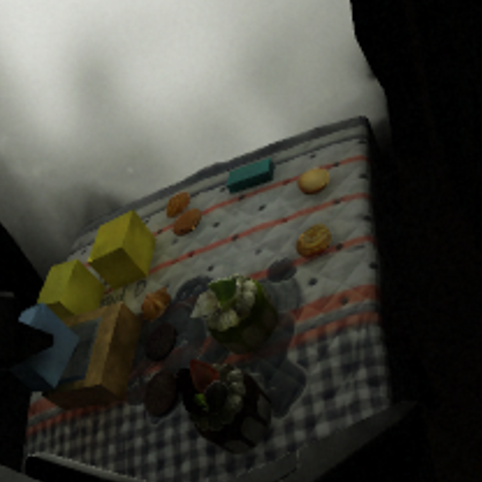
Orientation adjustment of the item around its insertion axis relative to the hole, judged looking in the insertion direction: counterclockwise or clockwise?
counterclockwise
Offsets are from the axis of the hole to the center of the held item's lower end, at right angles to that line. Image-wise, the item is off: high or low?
Low
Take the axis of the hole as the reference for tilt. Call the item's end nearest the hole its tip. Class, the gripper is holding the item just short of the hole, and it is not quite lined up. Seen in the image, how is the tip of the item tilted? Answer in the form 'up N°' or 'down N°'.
down 5°
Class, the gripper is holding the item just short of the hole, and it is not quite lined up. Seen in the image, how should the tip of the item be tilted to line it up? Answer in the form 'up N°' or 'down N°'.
up 5°
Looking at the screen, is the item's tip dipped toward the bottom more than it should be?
Yes
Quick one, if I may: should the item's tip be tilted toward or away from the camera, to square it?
Away
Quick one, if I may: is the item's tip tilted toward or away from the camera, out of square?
Toward
